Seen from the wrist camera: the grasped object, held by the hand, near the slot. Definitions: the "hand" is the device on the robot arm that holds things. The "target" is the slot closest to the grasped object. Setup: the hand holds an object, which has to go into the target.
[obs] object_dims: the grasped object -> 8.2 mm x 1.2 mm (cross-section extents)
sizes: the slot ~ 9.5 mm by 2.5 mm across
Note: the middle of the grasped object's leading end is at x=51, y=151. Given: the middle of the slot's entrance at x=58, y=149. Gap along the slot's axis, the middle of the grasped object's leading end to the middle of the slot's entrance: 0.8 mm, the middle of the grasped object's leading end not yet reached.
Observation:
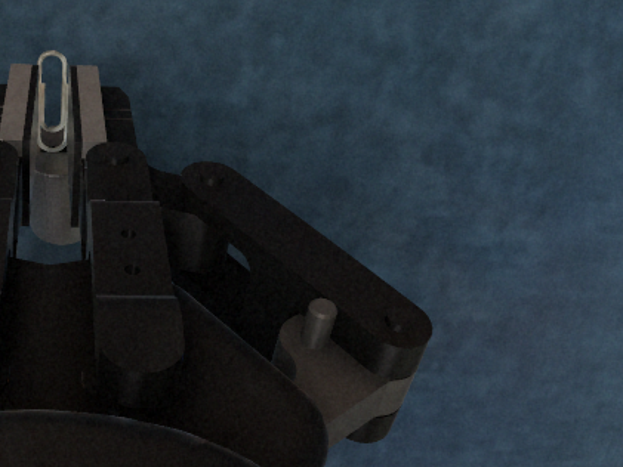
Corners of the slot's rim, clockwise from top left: x=40, y=145, x=76, y=146, x=76, y=152, x=39, y=152
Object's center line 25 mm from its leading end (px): x=54, y=64
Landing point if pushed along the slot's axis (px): x=52, y=153
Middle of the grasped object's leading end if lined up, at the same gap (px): x=58, y=147
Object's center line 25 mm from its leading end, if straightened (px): x=45, y=75

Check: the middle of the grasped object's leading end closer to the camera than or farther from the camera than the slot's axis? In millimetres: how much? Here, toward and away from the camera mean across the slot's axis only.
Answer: Closer, 1.4 mm

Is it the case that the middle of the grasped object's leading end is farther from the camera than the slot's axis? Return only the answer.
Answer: No

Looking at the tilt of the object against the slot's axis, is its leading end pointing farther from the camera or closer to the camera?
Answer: Closer

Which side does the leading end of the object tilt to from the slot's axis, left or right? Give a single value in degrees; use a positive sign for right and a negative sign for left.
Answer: -5
